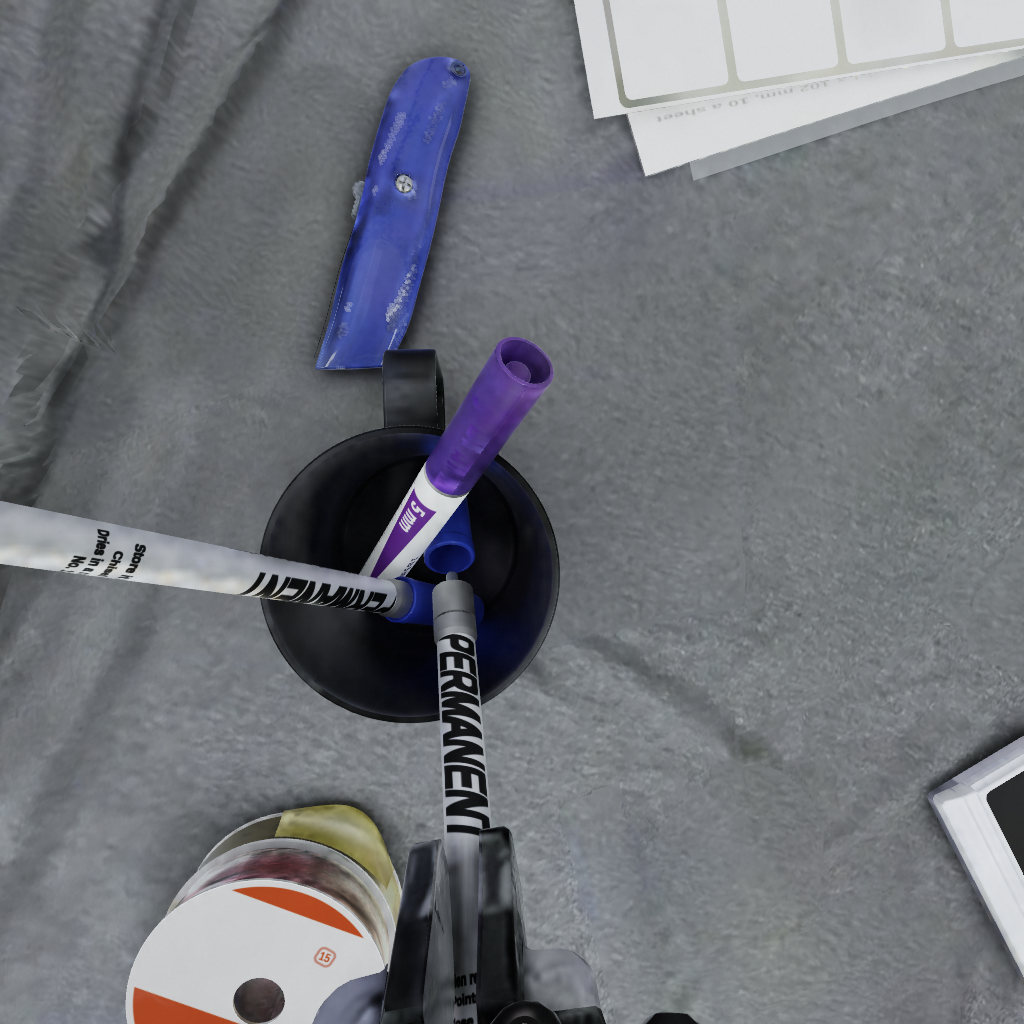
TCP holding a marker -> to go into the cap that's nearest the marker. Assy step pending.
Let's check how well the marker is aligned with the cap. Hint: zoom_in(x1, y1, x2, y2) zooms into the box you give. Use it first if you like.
zoom_in(380, 510, 560, 690)
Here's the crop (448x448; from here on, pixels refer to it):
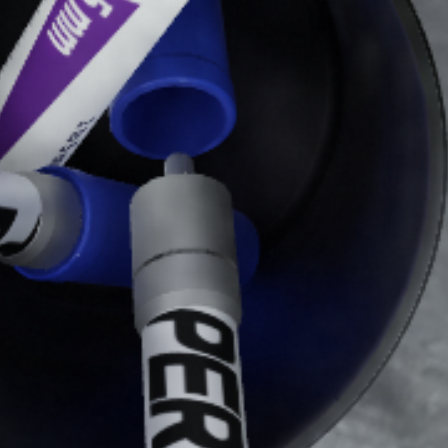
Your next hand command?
It's lined up and straight, so slide it straight in.
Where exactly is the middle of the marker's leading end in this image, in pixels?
(178, 155)
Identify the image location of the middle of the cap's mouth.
(173, 121)
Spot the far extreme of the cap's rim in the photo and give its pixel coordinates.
(176, 154)
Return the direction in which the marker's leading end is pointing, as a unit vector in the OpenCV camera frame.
[-0.12, -0.72, 0.69]
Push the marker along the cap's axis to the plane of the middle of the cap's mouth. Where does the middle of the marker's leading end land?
(175, 121)
